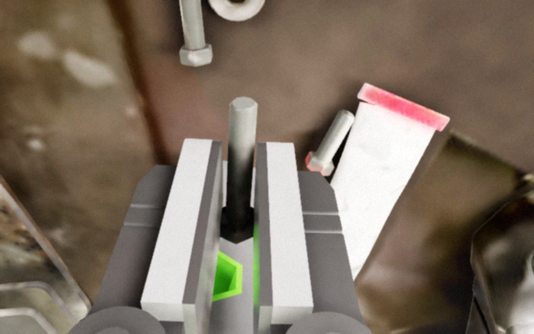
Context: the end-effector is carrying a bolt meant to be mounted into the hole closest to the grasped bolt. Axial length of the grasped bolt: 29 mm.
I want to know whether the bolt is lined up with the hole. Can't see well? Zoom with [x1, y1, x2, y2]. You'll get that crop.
[90, 14, 410, 334]
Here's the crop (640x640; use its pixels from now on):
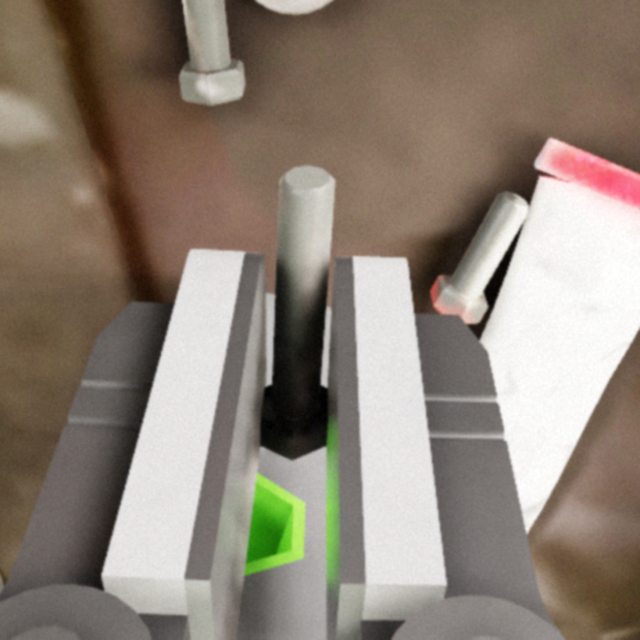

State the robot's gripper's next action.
Tilt the bolt's back end 13° right, pivoting on its leading end. Shift the bolt 2.2 mm left. Then push it straight in.

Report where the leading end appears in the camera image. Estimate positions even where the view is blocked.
(293, 433)

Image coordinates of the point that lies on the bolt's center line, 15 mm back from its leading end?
(298, 316)

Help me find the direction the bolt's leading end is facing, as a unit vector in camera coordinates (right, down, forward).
[-0.07, 0.84, 0.55]

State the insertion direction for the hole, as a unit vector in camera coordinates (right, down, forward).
[-0.28, 0.80, 0.54]

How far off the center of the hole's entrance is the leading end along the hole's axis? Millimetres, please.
14.5 mm

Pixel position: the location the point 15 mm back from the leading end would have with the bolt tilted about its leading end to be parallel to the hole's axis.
(331, 322)

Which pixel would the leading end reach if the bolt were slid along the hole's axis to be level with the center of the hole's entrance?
(263, 523)

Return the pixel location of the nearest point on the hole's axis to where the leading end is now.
(273, 428)
